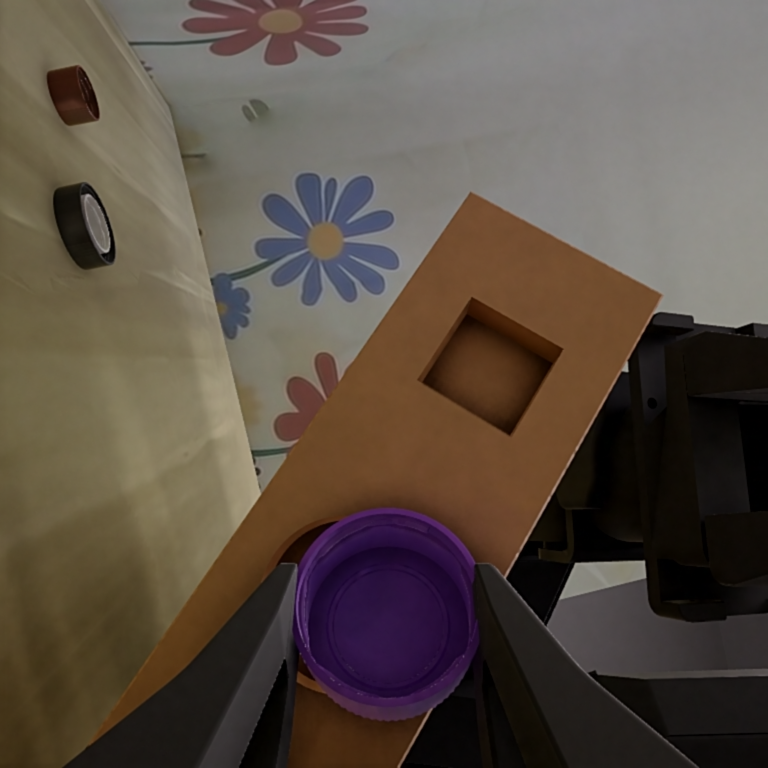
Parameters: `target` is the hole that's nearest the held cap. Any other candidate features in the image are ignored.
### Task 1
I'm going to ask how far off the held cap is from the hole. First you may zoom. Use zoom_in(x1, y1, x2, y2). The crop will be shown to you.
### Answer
zoom_in(200, 338, 630, 768)
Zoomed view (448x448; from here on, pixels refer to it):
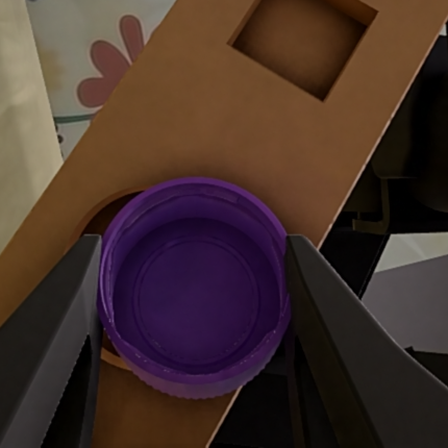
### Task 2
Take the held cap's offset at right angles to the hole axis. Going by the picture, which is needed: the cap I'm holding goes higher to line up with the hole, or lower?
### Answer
higher
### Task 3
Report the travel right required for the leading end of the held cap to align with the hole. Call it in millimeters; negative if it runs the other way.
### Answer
-9.1
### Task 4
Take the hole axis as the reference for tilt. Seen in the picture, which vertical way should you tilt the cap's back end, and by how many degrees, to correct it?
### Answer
Down, 18°
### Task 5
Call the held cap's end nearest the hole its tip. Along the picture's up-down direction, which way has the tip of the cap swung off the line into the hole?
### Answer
Downward
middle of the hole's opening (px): (148, 274)
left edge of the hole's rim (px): (60, 274)
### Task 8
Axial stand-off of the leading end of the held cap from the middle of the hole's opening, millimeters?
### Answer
Unclear from nearly end-on: roughly 5 to 19 mm. A look from the side would help.
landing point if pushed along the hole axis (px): (196, 296)
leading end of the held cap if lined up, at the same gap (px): (144, 276)
